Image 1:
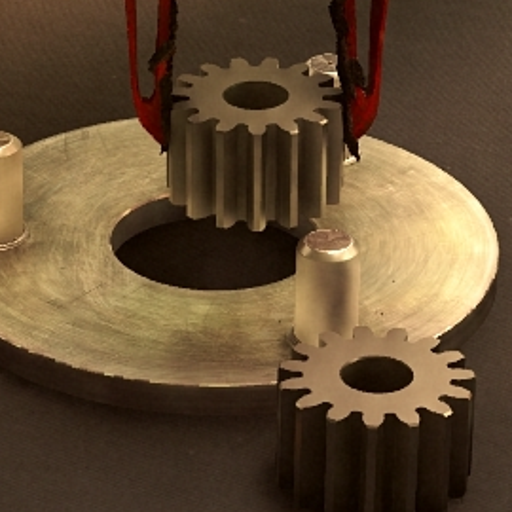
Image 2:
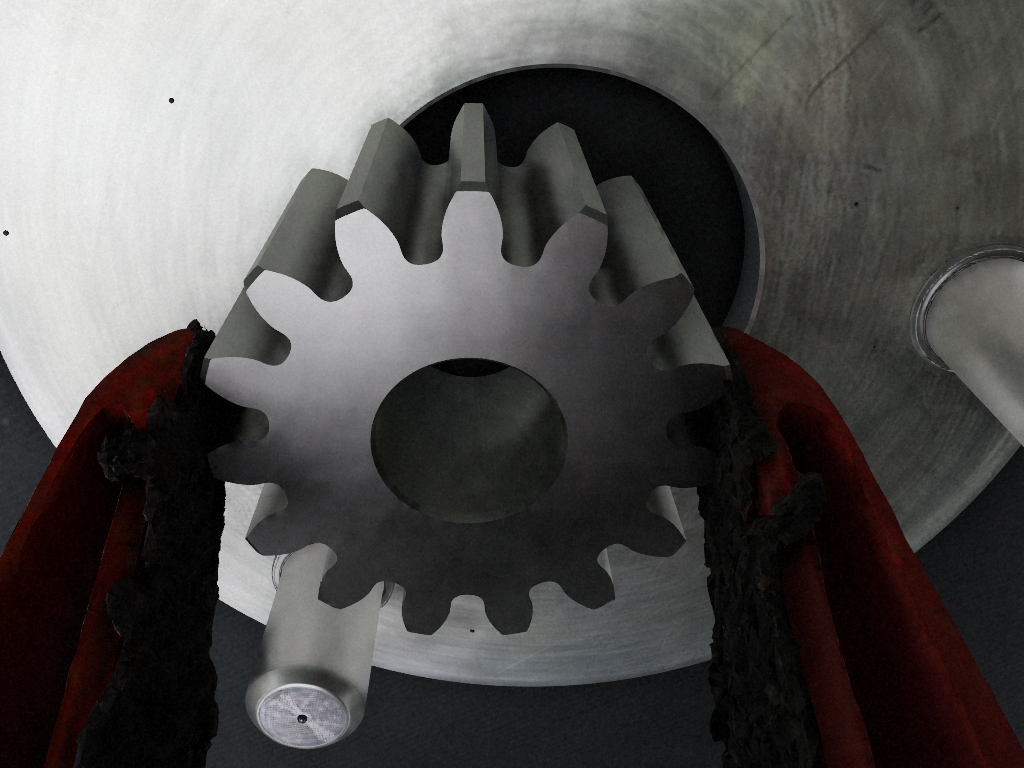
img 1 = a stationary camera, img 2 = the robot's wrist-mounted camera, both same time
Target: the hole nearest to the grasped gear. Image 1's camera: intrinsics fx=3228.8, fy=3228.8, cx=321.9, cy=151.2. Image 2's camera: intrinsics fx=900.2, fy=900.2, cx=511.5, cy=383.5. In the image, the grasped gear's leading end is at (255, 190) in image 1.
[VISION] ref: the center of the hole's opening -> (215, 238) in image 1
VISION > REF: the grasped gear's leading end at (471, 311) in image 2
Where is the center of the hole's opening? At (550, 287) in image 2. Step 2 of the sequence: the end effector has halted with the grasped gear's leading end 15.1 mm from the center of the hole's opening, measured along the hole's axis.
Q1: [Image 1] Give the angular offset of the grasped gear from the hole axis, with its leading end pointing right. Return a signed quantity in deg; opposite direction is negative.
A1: 1
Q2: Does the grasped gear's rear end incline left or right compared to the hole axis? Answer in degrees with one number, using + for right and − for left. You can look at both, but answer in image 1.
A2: -1
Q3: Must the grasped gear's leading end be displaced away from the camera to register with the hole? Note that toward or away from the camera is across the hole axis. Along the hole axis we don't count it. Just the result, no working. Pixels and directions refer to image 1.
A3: yes
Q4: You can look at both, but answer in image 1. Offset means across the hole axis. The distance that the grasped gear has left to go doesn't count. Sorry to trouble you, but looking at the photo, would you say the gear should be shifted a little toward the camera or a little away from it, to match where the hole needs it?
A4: away
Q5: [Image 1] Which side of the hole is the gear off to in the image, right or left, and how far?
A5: Right, 9 mm
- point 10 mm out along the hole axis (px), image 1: (215, 201)
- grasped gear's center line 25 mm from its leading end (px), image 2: (469, 443)
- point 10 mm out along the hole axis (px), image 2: (556, 323)
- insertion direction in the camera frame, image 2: [-0.02, -0.49, 0.87]
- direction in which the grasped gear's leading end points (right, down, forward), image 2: [-0.03, -0.49, 0.87]
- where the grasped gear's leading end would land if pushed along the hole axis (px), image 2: (473, 257)
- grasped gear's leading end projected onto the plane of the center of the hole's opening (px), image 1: (254, 245)
